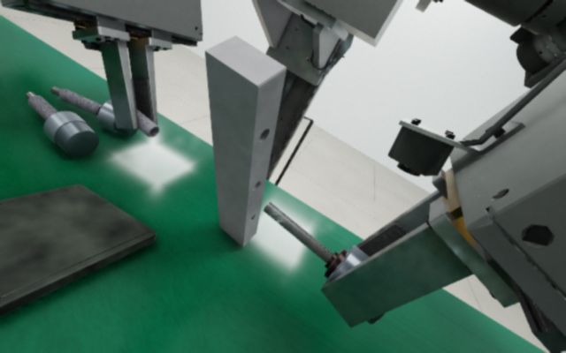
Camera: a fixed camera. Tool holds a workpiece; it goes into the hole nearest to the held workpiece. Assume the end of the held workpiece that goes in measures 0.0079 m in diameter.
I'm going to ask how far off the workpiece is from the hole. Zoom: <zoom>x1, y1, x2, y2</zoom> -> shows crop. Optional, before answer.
<zoom>230, 160, 330, 260</zoom>
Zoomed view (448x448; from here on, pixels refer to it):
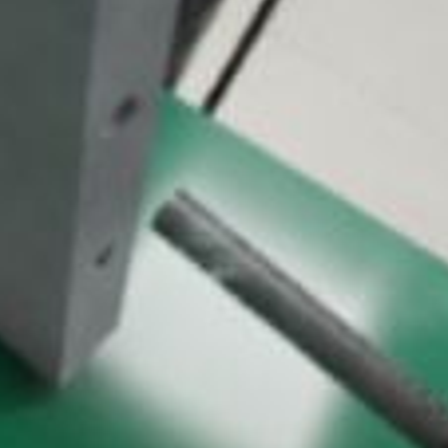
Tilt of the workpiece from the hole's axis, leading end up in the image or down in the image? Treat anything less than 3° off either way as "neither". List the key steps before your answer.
Leading end at (167, 209)
50 mm back along its center line: (435, 429)
If it were straight, that would be at (438, 424)
The difference has a component of 5.1 px down in the image
At about 7.18 px/mm, that's 5.1 / 7.18 = 0.7 mm
Its rear end leans asin(0.7 / 50) = 1° that way, so its leading end points up in the image
Final answer: neither
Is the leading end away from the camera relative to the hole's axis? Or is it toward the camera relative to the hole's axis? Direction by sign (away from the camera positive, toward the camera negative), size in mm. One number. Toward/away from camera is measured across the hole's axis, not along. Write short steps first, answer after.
Leading end at (167, 209), hole at (122, 115)
Gap along the axis ≈ 15.0 mm
Pushed straight in, it lands at (92, 149)
Its miss has a component of 1.4 px toward the camera
Scale that way ≈ 1.96 px/mm
Offset = 1.4 / 1.96 = 0.7 mm
Final answer: -0.7
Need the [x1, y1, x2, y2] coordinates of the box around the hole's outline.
[103, 93, 141, 137]
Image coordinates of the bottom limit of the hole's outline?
(104, 137)
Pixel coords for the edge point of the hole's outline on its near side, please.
(115, 109)
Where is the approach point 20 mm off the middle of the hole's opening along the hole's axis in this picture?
(222, 193)
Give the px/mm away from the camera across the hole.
2.0
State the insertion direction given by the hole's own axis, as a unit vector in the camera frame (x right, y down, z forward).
[-0.77, -0.58, 0.25]
